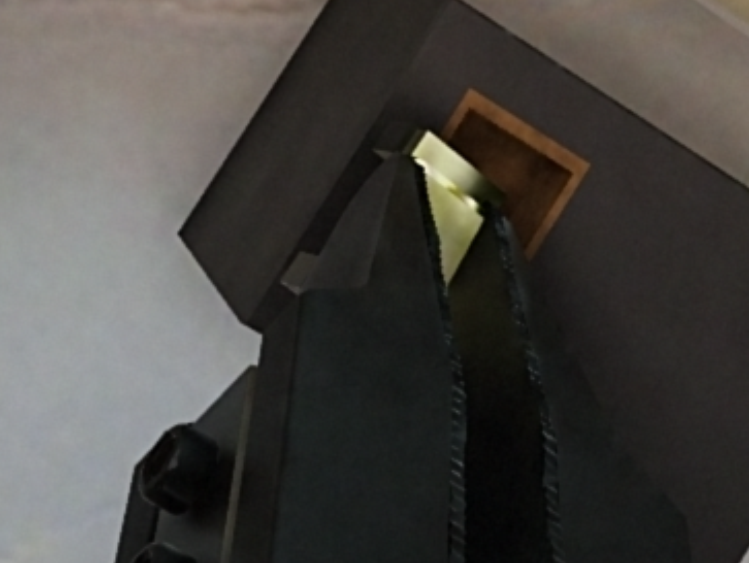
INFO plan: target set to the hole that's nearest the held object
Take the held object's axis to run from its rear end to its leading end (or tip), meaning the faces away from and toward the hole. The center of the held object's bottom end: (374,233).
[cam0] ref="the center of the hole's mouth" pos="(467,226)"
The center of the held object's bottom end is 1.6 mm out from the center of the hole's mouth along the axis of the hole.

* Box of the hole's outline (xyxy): [359, 107, 573, 344]
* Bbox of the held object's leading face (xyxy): [288, 136, 456, 331]
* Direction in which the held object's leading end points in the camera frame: [-0.42, 0.00, 0.91]
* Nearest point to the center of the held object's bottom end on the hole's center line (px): (473,231)
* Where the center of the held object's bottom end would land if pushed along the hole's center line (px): (369,228)
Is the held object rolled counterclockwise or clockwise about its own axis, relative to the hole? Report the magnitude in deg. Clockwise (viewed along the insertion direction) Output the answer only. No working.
7° clockwise
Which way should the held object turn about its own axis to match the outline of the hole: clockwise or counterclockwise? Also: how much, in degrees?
7° counterclockwise
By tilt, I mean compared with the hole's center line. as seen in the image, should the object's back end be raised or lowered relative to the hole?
it should be lowered.
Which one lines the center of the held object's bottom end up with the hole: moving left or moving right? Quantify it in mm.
8.9 mm right
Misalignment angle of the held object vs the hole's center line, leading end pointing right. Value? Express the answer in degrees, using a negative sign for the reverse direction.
-7
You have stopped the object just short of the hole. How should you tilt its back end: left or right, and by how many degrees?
Left, 7°
